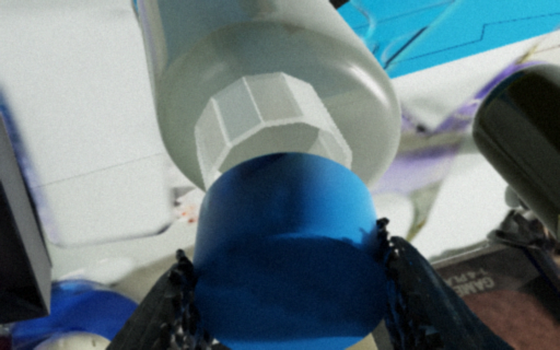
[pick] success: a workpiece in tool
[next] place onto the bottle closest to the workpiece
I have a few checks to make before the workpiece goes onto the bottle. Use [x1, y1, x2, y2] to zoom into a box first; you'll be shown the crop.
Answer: [140, 50, 410, 320]
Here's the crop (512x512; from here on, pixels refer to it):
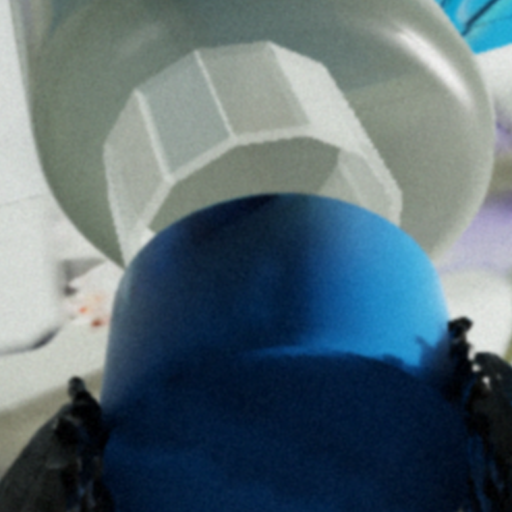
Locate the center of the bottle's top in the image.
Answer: (268, 245)
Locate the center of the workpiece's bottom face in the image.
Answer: (279, 329)
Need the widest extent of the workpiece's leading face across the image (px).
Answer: 336
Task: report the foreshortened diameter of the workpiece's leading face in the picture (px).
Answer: 247
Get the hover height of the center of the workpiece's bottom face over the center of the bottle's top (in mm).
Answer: 6.0
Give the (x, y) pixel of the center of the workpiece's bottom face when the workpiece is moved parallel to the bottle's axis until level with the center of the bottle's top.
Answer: (265, 293)
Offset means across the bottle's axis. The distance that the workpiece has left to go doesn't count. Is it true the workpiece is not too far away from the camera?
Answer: No
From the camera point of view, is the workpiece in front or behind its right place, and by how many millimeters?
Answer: Behind, 7.2 mm
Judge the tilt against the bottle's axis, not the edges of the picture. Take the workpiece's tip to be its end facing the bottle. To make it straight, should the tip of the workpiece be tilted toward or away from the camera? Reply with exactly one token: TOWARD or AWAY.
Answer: TOWARD
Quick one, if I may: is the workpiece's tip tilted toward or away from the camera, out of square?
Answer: Away
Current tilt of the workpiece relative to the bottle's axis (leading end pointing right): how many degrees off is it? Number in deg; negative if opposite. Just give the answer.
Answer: 12
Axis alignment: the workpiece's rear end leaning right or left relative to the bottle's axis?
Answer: left
